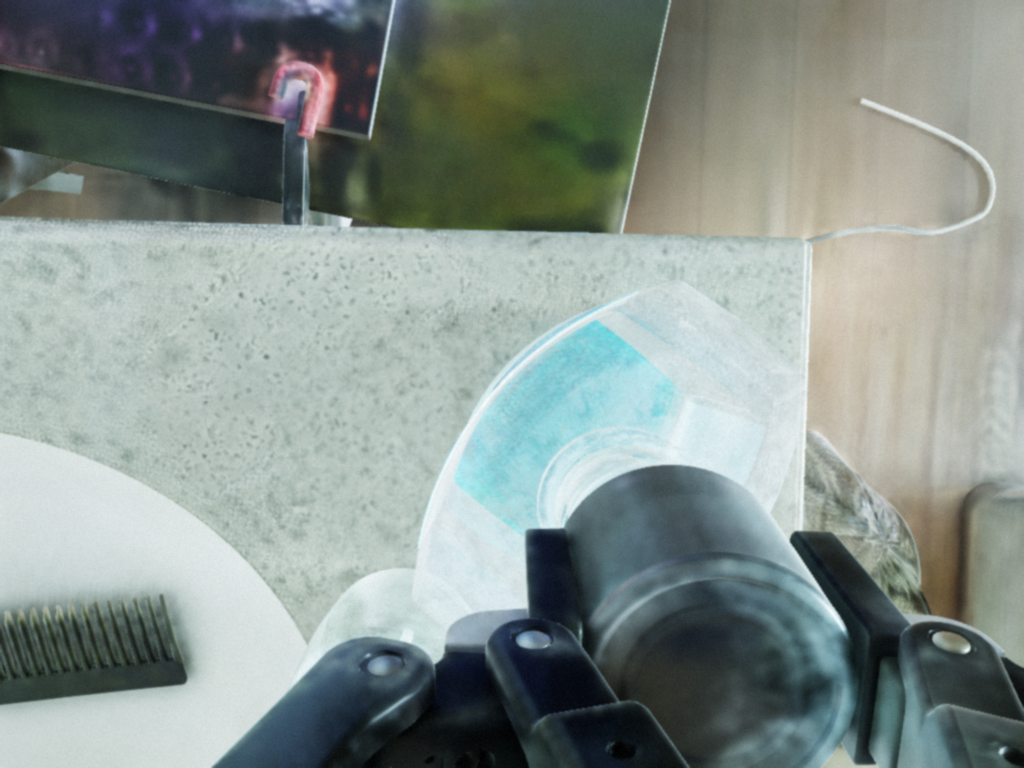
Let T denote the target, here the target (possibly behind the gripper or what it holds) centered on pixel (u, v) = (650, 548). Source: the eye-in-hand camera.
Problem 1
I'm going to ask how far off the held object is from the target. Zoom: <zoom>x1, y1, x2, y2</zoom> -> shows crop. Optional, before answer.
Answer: <zoom>410, 340, 820, 750</zoom>
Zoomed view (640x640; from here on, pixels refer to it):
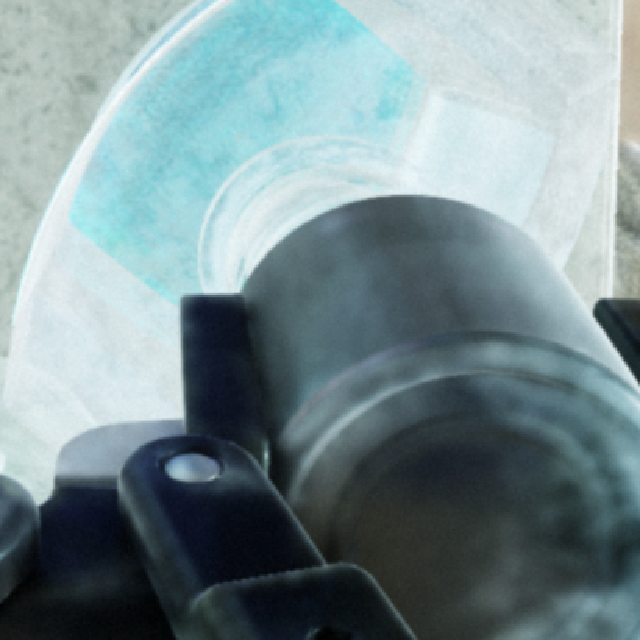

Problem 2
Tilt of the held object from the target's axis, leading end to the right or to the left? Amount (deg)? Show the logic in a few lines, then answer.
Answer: Leading end at x=404, y=361
30 mm back along its center line: x=454, y=485
If it were straight, that would be at x=460, y=440
The difference has a component of 4.9 px to the left
At about 10.22 px/mm, that's 4.9 / 10.22 = 0.5 mm
Its tail end leans asin(0.5 / 30) = 1° that way, so its leading end points to the right
Answer: Right, 1°

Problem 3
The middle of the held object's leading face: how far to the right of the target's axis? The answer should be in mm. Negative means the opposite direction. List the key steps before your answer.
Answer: Leading end at x=404, y=361, target at x=376, y=324
Gap along the axis ≈ 20.0 mm
Pushed straight on, it lands at x=376, y=323
Its miss has a component of 0.4 px to the right
Scale that way ≈ 7.6 px/mm
Offset = 0.4 / 7.6 = 0.1 mm
Answer: 0.1

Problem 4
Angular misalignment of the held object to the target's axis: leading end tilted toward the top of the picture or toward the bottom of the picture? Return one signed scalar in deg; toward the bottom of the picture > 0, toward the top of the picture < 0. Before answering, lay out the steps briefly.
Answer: Leading end at x=404, y=361
30 mm back along its center line: x=454, y=485
If it were straight, that would be at x=460, y=440
The difference has a component of 46.5 px toward the bottom of the picture
At about 10.09 px/mm, that's 46.5 / 10.09 = 4.6 mm
Its tail end leans asin(4.6 / 30) = 9° that way, so its leading end points toward the top of the picture
Answer: -9

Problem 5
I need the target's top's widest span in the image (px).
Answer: 264 px

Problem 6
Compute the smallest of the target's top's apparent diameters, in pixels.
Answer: 256 px

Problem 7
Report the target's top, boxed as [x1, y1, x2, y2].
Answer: [244, 195, 505, 454]

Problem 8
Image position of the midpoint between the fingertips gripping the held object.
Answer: x=408, y=366

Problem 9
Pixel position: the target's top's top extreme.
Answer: x=377, y=192

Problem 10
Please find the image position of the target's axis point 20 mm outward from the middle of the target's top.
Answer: x=403, y=363

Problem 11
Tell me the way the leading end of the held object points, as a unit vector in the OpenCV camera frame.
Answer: [0.00, -0.21, 0.98]

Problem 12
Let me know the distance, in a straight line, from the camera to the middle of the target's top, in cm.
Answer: 19.8 cm
